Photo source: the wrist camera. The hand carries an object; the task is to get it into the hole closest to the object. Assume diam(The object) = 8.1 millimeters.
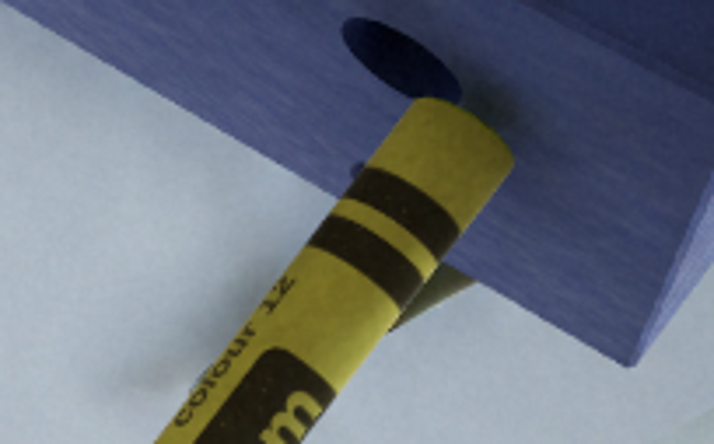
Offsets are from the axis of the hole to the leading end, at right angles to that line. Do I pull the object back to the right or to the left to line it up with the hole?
left

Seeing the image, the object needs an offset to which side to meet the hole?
The left

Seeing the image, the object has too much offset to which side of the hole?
The right

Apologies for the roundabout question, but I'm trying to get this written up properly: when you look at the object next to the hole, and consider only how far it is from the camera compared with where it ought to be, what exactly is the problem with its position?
It's too close to the camera

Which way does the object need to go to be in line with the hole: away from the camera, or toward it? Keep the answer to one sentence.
It needs to go away from the camera.

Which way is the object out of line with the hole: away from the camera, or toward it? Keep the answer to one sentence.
It is out of line toward the camera.
